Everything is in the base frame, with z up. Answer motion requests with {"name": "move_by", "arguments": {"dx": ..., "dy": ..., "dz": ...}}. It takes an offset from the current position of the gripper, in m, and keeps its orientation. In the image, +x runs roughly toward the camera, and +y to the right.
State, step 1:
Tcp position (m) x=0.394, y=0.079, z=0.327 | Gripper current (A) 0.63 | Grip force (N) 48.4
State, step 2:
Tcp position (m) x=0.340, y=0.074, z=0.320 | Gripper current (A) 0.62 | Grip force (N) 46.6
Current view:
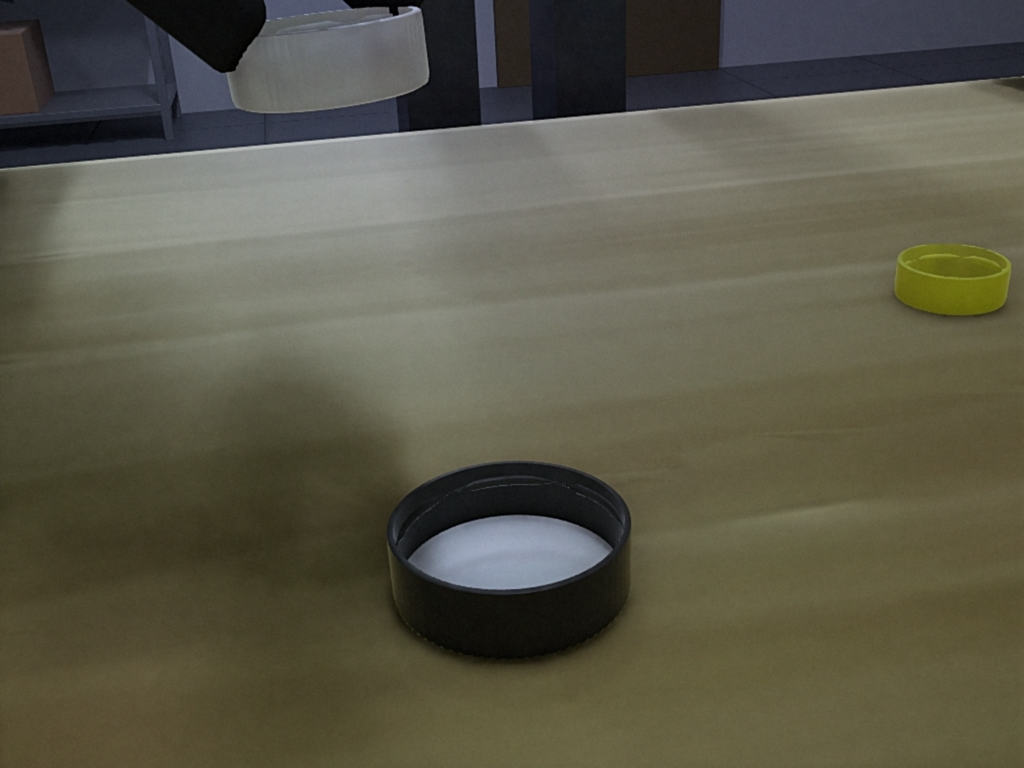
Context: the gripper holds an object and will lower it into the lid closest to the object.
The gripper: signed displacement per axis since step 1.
x=-0.054, y=-0.005, z=-0.007

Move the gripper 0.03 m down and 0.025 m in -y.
{"name": "move_by", "arguments": {"dx": 0.000, "dy": -0.025, "dz": -0.030}}
